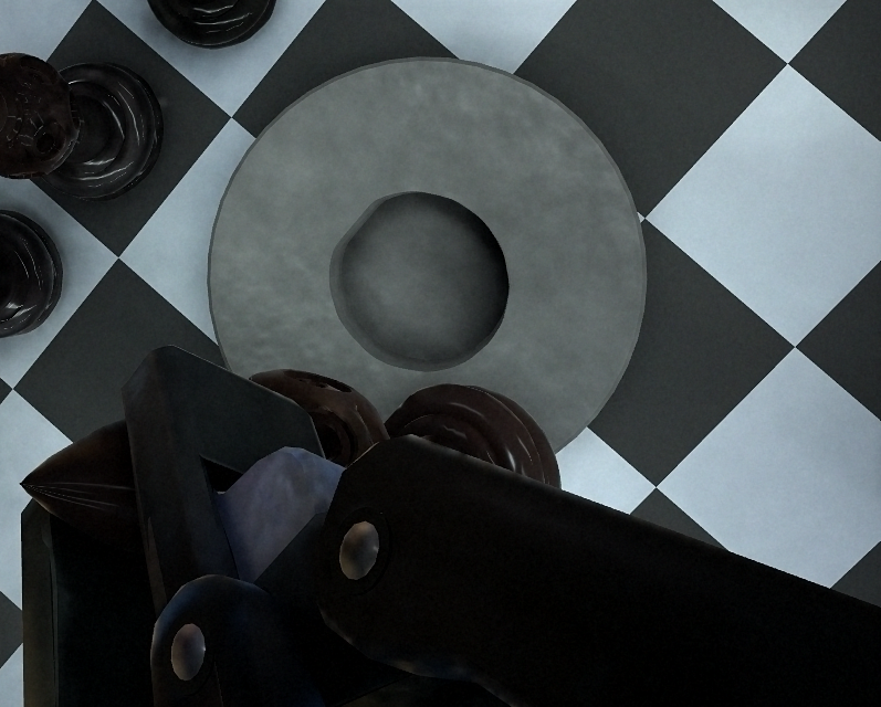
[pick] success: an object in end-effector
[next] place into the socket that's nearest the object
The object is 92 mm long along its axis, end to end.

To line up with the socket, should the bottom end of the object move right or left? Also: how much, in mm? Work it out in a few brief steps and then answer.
Leading end at (476, 484), socket at (419, 281)
Gap along the axis ≈ 24.5 mm
Pushed straight in, it lands at (480, 452)
Its miss has a component of 63.8 px right
Scale that way ≈ 5.57 px/mm
Offset = 63.8 / 5.57 = 11.5 mm
Final answer: 11.5 mm left
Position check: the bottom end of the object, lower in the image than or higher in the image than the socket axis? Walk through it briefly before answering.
Leading end at (476, 484), socket at (419, 281)
Gap along the axis ≈ 24.5 mm
Pushed straight in, it lands at (480, 452)
Its miss has a component of 169.0 px down in the image
Scale that way ≈ 5.48 px/mm
Offset = 169.0 / 5.48 = 30.8 mm
Final answer: Lower
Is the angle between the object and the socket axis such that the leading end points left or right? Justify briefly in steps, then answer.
Leading end at (476, 484)
50 mm back along its center line: (285, 484)
If it were straight, that would be at (461, 586)
The difference has a component of 183.6 px left
At about 8.17 px/mm, that's 183.6 / 8.17 = 22.5 mm
Its back end leans asin(22.5 / 50) = 27° that way, so its leading end points right
Final answer: Right
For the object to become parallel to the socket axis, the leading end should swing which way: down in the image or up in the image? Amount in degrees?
11° up
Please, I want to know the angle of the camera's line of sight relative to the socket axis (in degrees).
6
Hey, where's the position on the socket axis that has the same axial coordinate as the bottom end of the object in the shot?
(406, 292)
